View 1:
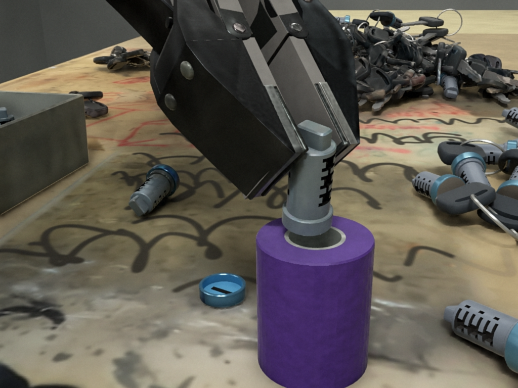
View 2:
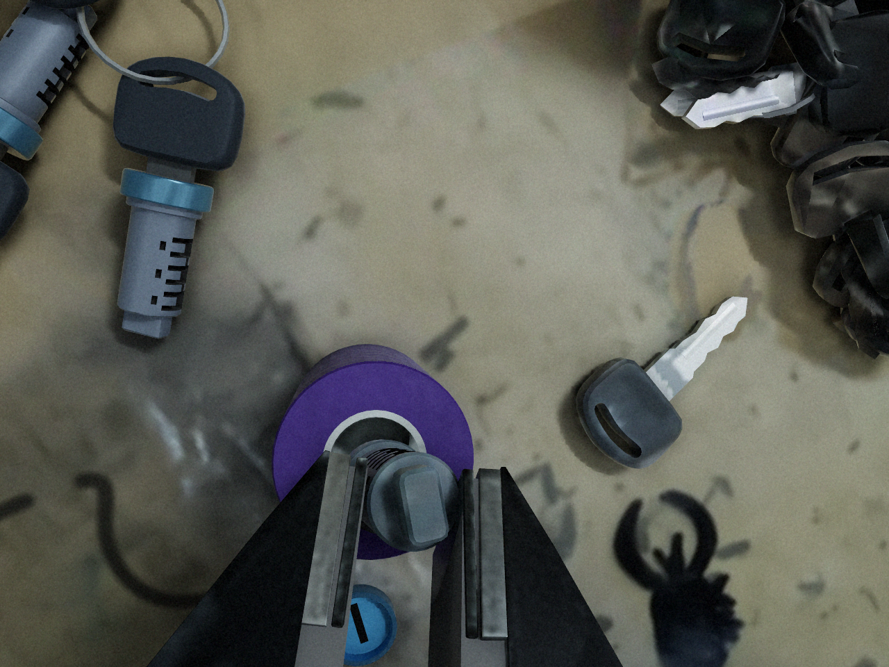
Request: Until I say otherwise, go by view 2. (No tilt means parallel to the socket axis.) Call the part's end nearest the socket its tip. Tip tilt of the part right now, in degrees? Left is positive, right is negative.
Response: +9°

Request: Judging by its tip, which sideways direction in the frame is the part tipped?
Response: Left

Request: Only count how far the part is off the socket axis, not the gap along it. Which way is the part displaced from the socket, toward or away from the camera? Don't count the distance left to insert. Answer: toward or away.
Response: away

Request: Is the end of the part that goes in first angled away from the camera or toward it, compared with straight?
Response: away
